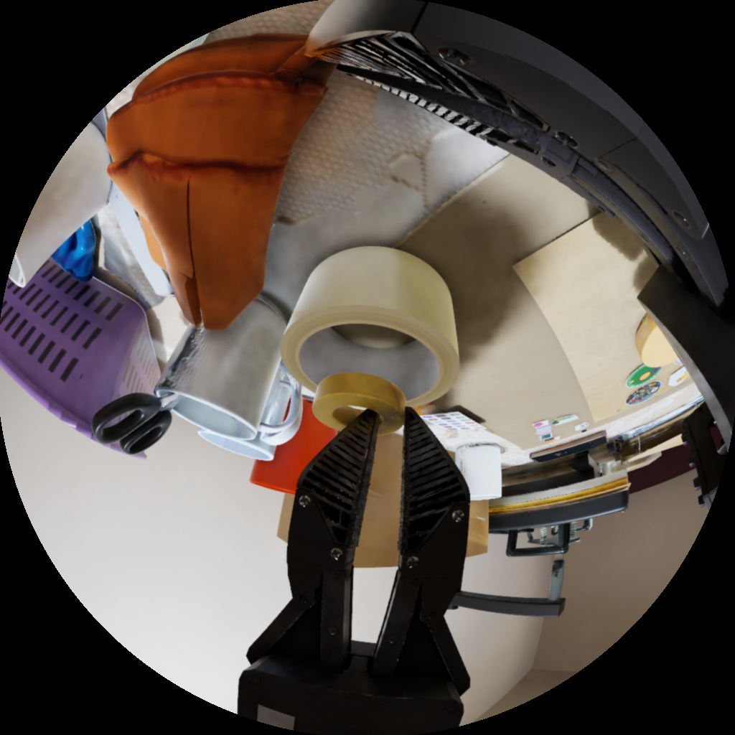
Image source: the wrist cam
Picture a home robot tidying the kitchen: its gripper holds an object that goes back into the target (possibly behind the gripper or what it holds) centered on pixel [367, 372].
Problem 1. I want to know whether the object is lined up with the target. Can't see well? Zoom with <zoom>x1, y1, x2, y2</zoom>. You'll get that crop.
<zoom>240, 180, 530, 470</zoom>
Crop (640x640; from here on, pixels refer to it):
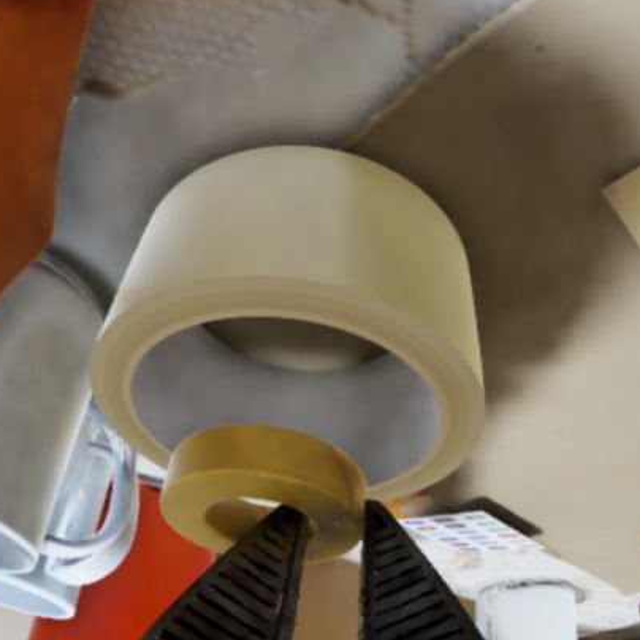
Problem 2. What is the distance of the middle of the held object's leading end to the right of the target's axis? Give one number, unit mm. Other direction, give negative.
-1.6
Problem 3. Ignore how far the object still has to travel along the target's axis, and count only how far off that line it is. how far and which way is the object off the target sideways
1.6 mm left
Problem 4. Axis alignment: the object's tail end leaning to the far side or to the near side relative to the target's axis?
Near side
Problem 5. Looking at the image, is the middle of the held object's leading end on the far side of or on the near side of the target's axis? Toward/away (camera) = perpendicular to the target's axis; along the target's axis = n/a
Far side
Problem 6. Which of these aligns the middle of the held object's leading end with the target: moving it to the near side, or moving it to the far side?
Near side
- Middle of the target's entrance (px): (282, 424)
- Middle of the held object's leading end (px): (267, 481)
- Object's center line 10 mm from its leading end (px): (261, 518)
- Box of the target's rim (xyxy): [130, 317, 440, 493]
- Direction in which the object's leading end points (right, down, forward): [0.13, -0.79, 0.59]
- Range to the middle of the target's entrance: 13.7 cm
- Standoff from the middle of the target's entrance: 13.6 mm
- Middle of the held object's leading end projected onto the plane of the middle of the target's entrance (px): (274, 432)
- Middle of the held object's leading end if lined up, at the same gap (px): (275, 473)
